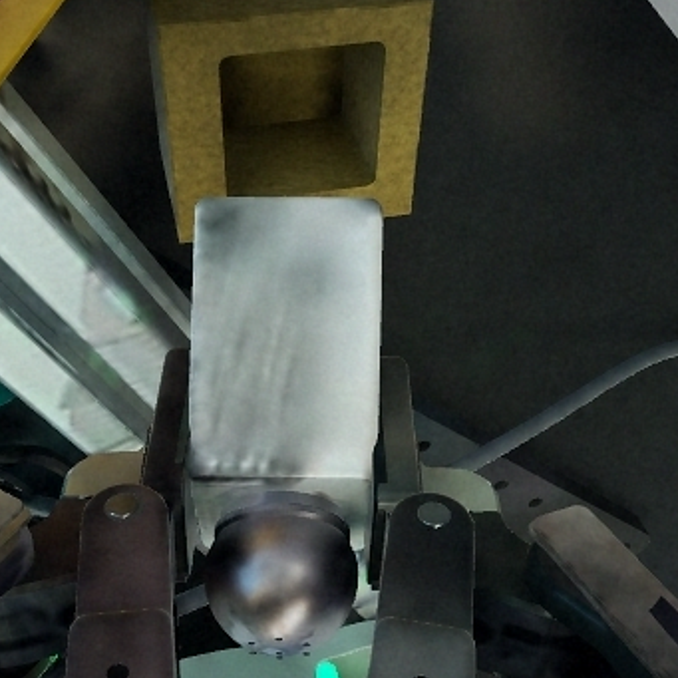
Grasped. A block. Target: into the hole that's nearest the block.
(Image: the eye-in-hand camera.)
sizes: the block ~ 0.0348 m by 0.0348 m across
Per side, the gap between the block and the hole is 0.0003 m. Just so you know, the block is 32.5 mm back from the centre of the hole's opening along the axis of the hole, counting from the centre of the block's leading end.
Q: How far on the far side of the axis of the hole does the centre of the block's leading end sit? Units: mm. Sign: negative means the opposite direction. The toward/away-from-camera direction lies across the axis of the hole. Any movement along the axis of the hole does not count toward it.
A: +5.9
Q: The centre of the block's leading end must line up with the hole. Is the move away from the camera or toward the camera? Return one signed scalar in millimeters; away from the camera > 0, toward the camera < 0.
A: -5.9
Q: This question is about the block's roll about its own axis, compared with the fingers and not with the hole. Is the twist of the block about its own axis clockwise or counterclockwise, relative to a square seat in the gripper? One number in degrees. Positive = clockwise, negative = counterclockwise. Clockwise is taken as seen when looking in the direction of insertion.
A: -1.2
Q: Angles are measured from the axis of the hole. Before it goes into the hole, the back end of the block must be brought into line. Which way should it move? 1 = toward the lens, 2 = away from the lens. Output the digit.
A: 1
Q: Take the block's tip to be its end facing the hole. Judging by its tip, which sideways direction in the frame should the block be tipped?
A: Left
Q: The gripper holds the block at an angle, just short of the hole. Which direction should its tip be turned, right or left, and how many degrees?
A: Left, 15.8 degrees
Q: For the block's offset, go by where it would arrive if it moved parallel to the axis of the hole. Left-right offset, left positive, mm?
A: 12.2 mm
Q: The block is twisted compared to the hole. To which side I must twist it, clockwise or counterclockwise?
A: Clockwise
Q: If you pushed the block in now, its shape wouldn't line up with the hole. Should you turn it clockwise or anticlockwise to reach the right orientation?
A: Turn it clockwise.
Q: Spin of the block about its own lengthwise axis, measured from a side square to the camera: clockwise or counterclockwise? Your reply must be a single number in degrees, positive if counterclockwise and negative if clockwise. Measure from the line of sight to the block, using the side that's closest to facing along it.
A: +1.5
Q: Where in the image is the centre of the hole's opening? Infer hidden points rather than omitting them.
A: [302, 125]
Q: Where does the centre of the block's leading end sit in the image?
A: [289, 255]
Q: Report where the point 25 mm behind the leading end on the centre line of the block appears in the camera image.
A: [287, 359]
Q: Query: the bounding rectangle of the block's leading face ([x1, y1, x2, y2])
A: [195, 193, 382, 309]
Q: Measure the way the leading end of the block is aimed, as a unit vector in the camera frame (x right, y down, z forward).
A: [0.02, -0.83, 0.55]
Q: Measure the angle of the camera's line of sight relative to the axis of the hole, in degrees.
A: 32.6
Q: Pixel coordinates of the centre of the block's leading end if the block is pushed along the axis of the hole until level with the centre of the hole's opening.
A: [259, 167]
